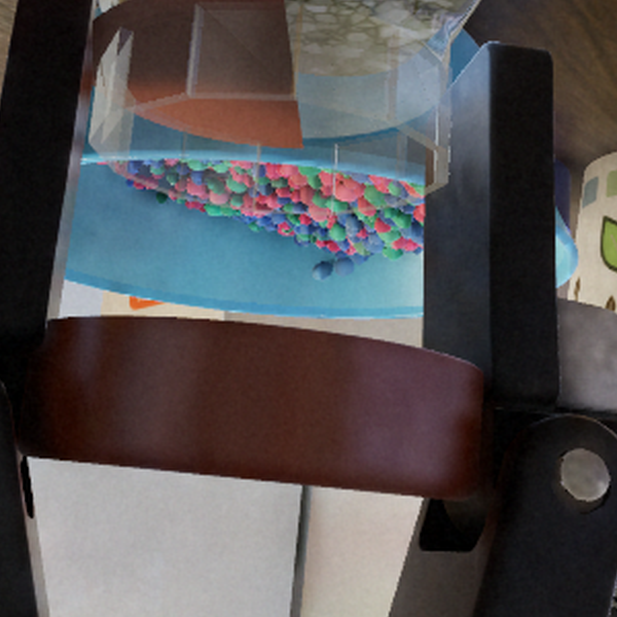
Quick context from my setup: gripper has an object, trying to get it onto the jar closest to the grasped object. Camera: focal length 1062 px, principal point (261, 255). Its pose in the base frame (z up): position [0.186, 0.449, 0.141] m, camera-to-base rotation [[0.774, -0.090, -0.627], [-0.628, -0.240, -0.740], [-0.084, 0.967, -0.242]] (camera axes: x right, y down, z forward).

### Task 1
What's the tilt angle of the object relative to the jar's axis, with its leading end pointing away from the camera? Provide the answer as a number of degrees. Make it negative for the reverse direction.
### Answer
-2
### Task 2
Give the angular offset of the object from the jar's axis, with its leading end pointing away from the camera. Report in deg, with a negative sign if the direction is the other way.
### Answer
-2
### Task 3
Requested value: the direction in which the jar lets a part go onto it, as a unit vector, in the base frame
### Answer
[0.00, 0.00, -1.00]
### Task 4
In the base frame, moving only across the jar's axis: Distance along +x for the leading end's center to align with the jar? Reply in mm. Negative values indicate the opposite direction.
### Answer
-2.2
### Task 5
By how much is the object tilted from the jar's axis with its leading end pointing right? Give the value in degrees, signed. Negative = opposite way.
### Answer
1
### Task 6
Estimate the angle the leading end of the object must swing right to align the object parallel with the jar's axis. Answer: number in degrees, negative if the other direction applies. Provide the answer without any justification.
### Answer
-1
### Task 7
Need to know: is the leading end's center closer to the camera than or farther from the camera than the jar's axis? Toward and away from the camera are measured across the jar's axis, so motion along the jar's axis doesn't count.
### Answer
closer
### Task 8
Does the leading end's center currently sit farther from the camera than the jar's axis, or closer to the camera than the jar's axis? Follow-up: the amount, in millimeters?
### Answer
3.4 mm closer
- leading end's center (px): (255, 354)
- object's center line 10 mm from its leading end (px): (245, 455)
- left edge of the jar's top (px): (92, 147)
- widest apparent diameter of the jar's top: 359 px
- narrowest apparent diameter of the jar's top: 120 px
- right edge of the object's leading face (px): (479, 375)
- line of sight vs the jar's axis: 71 deg
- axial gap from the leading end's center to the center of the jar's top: 21.3 mm
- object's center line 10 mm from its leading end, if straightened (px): (246, 455)
